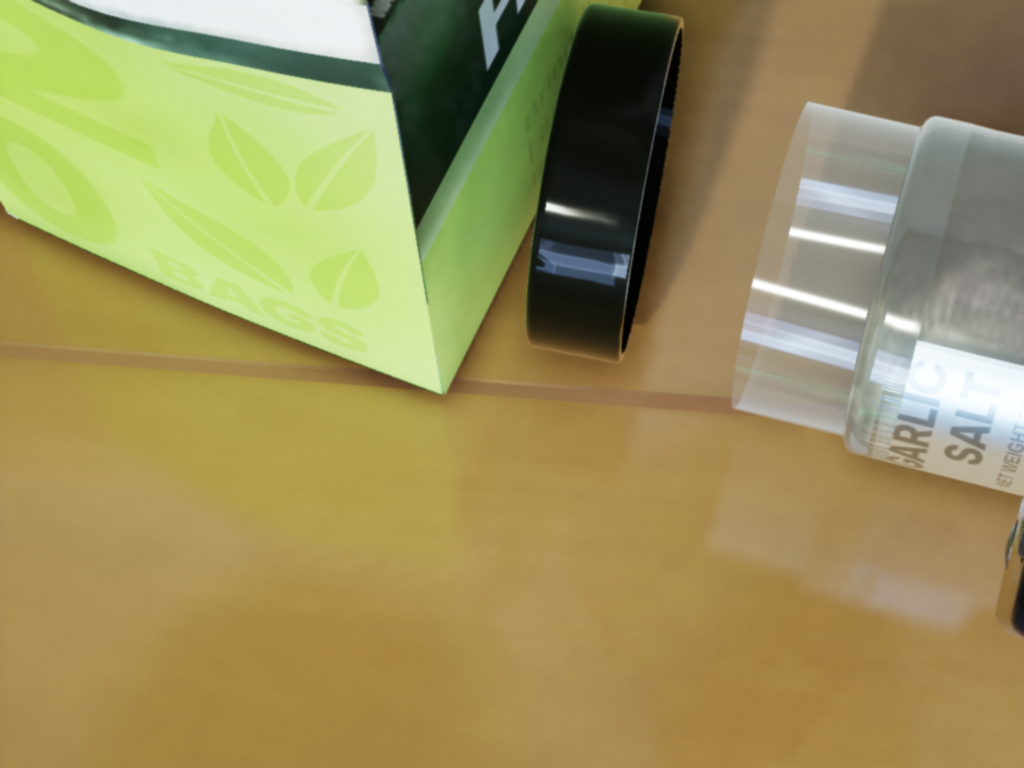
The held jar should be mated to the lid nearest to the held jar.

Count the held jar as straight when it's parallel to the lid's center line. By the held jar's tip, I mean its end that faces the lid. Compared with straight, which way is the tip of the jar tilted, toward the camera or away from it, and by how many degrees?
Away from the camera, 5°
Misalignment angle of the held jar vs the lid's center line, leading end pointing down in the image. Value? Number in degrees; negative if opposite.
-3
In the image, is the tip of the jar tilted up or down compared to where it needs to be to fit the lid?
up
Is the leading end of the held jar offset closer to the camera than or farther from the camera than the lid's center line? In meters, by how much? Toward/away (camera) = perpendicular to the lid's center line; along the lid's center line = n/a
Hard to tell from this view: somewhere between 0.012 m closer and 0.000 m. A closer look or another angle would help.
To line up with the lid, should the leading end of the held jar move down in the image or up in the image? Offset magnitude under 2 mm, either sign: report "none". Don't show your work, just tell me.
Up
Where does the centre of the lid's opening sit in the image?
(652, 192)
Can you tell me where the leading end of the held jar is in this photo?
(771, 256)
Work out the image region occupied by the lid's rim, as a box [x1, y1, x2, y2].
[621, 27, 682, 354]
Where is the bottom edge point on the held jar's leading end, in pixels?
(734, 408)
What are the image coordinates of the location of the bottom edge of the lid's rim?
(622, 355)
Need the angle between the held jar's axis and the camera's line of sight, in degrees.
86
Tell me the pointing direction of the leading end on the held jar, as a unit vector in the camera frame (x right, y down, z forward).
[-0.95, -0.24, 0.17]
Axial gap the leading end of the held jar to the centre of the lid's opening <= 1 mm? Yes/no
No
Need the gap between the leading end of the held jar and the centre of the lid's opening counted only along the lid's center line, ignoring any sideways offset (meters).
0.017
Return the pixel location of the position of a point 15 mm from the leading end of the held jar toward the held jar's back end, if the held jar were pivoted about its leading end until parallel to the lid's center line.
(890, 277)
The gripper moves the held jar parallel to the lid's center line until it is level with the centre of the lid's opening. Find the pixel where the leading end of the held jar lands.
(641, 233)
